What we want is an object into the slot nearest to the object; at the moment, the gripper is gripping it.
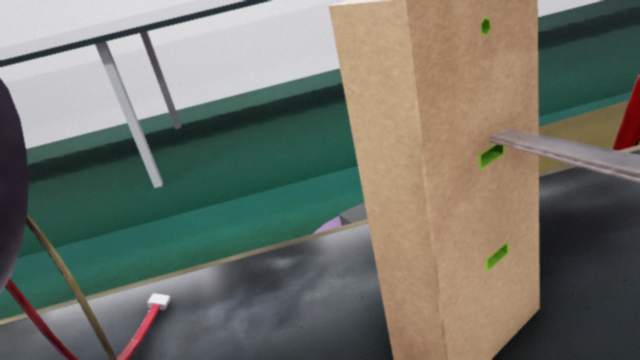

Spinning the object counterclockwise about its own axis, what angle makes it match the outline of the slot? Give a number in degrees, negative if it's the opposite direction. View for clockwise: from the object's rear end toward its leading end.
9

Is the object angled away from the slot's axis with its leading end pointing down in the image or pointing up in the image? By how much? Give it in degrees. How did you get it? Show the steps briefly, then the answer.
Leading end at (501, 135)
30 mm back along its center line: (619, 164)
If it were straight, that would be at (633, 156)
The difference has a component of 9.9 px down in the image
At about 4.99 px/mm, that's 9.9 / 4.99 = 2.0 mm
Its rear end leans asin(2.0 / 30) = 4° that way, so its leading end points up in the image
Answer: 4° up

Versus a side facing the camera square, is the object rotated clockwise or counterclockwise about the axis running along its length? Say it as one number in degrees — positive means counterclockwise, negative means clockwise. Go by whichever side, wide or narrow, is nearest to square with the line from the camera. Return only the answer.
20

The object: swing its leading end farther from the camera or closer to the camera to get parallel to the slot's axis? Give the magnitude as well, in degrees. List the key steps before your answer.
If it were straight, the object would be seen about 60° from end-on
It's seen about 50° from end-on
Its rear end leans 60 - 50 = 10° closer to the camera, so its leading end points farther from the camera
Answer: 10° closer

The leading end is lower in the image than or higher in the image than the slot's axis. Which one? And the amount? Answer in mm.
5.2 mm higher

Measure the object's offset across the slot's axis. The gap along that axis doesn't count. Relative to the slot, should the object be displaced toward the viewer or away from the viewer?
Away from the viewer

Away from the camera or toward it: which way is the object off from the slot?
toward

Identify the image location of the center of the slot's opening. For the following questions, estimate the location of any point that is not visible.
(492, 154)

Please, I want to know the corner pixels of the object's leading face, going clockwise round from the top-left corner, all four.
(489, 134), (513, 128), (512, 136), (488, 142)

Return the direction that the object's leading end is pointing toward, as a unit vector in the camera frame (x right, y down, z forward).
[-0.47, -0.27, 0.84]

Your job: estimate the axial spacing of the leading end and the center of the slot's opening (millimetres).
4.3

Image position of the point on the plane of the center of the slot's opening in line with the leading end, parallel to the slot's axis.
(486, 133)
